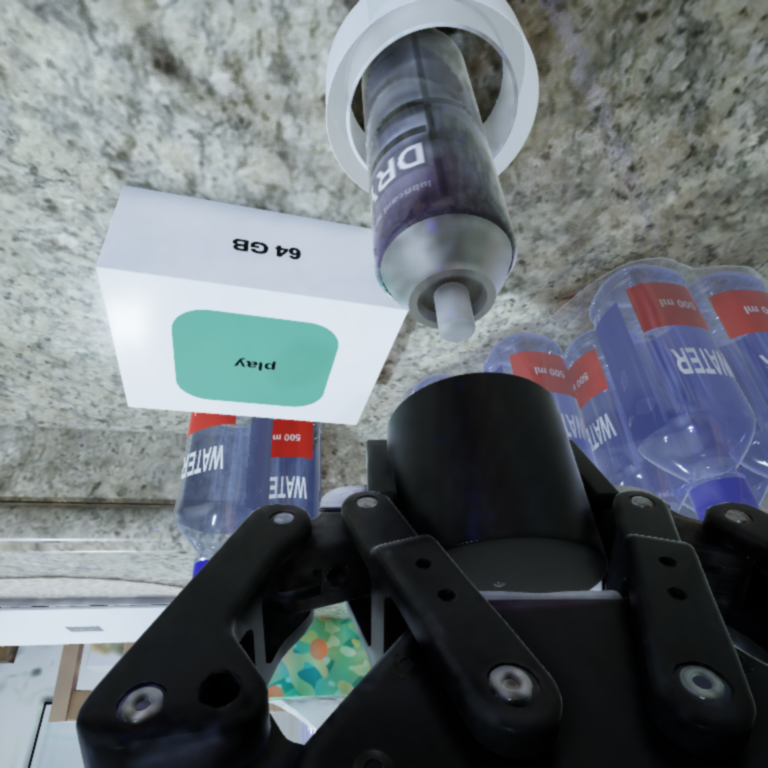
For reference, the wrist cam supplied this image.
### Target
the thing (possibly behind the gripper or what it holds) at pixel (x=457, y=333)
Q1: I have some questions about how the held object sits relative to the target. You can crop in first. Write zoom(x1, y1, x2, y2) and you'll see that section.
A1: zoom(210, 240, 520, 550)
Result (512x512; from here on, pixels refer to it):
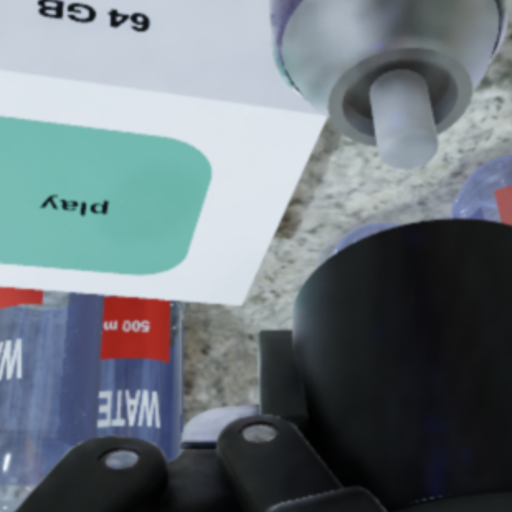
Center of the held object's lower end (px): (432, 313)
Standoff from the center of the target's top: 33.2 mm
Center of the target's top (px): (409, 153)
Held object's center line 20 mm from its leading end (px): (449, 410)

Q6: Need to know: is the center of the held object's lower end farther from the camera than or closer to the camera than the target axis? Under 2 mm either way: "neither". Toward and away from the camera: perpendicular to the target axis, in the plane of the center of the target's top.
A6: Farther

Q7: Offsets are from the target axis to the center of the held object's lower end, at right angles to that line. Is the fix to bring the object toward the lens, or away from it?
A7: Toward the lens, 4.9 mm.
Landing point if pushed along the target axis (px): (407, 169)

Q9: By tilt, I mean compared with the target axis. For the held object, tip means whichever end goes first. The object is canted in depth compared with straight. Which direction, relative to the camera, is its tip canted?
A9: Away from the camera

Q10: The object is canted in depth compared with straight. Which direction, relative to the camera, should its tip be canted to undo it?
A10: Toward the camera
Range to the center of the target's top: 17.6 cm
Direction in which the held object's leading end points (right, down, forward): [-0.04, -0.75, 0.66]
